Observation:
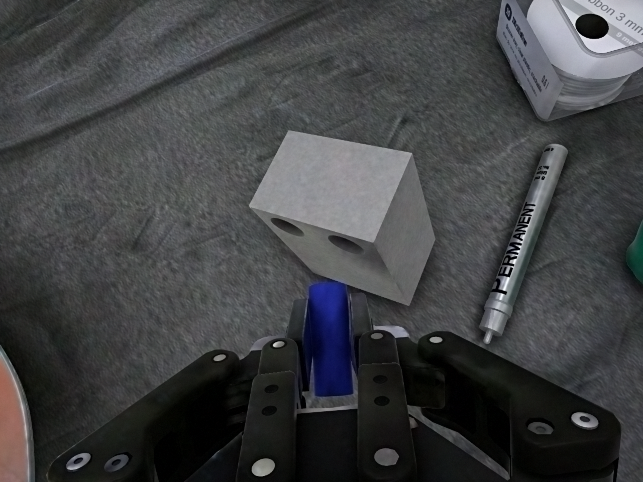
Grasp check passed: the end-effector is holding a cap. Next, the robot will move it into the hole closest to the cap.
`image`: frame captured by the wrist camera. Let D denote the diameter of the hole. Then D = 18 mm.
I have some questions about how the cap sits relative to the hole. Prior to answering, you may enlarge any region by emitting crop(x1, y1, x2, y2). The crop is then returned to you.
crop(190, 140, 460, 410)
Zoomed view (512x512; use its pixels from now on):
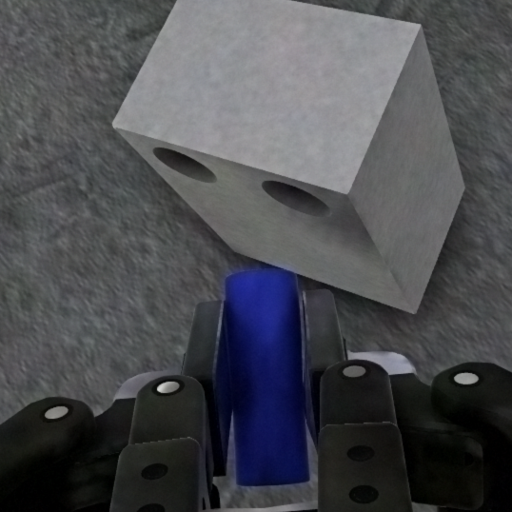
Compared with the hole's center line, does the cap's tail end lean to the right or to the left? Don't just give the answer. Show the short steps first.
Leading end at (260, 275)
30 mm back along its center line: (268, 410)
If it were straight, that would be at (205, 398)
The difference has a component of 62.8 px to the right
At about 4.57 px/mm, that's 62.8 / 4.57 = 13.7 mm
Its tail end leans asin(13.7 / 30) = 27° that way, so its leading end points to the left
Answer: Right
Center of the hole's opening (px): (296, 199)
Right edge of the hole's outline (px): (331, 214)
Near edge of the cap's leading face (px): (263, 268)
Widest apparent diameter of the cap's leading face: 73 px
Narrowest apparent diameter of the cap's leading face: 13 px
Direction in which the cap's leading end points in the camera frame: [-0.06, -0.96, 0.27]
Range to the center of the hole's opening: 20.2 cm
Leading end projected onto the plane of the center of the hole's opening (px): (294, 198)
